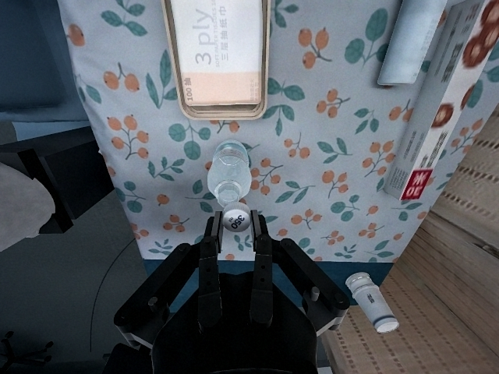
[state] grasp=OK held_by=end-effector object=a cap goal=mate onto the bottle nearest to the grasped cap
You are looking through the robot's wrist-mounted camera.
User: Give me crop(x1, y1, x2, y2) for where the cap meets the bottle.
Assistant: crop(200, 160, 300, 260)
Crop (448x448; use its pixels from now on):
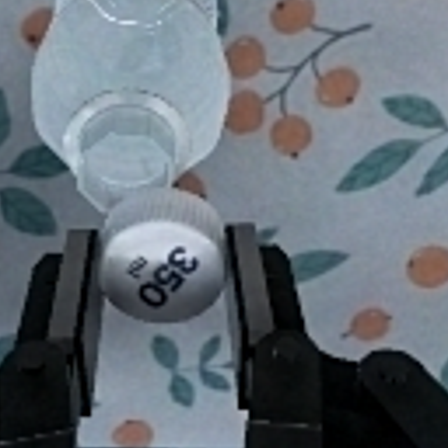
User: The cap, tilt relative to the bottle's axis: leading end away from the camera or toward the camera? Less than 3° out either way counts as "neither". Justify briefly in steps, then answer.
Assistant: If it were straight, the cap would be seen about 36° from end-on
It's seen about 36° from end-on
Its back end leans 36 - 36 = 0°
Answer: neither
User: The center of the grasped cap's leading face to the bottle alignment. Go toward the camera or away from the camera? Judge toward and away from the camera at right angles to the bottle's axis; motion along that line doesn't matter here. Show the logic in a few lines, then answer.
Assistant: Leading end at [164, 238], bottle at [125, 176]
Gap along the axis ≈ 7.5 mm
Pushed straight on, it lands at [164, 220]
Its miss has a component of 44.3 px away from the camera
Scale that way ≈ 3.41 px/mm
Offset = 44.3 / 3.41 = 13.0 mm
Answer: Toward
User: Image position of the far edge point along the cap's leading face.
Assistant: [163, 286]
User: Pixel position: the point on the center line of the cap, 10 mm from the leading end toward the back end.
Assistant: [162, 264]
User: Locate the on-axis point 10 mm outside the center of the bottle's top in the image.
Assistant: [124, 198]
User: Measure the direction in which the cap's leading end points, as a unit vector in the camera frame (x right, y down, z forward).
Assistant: [-0.01, -0.46, 0.89]
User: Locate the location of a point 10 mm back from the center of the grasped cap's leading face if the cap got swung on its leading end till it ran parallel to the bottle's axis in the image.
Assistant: [165, 264]
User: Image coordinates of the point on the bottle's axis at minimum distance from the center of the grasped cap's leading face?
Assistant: [124, 192]
